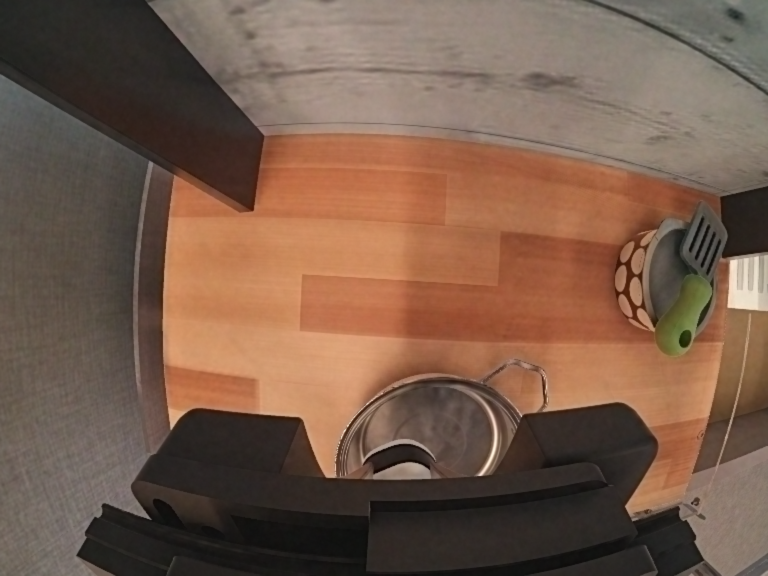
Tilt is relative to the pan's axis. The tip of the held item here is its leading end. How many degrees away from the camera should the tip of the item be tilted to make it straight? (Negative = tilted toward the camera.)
-3°
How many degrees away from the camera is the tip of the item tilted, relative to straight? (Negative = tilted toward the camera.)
3°
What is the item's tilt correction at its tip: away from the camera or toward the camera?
The tip needs 3° toward the camera.
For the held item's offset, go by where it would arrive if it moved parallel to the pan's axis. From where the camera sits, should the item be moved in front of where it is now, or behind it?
behind
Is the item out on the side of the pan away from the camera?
No
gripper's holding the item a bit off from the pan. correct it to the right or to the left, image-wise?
to the right
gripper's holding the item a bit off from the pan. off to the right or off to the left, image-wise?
to the left
